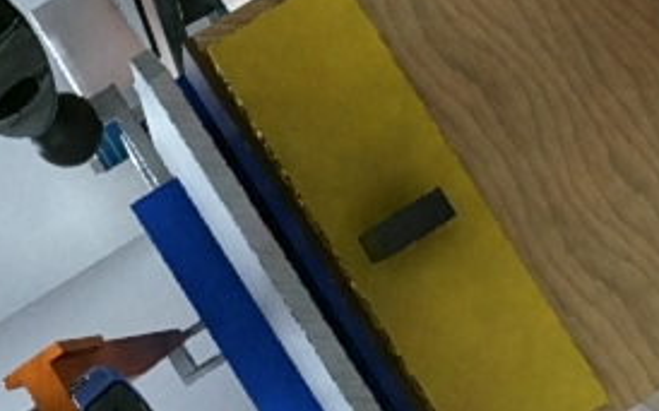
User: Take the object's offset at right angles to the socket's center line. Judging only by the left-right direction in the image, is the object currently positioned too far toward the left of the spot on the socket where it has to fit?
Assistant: Yes

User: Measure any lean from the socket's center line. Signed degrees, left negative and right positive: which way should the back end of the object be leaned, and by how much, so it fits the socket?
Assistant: +14.8°

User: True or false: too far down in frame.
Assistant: False

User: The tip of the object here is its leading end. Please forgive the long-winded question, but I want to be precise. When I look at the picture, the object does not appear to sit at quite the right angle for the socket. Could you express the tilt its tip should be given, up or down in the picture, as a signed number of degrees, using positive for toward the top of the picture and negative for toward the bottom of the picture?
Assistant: -2.6°

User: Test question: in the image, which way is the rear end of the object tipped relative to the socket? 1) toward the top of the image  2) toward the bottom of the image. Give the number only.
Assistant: 2
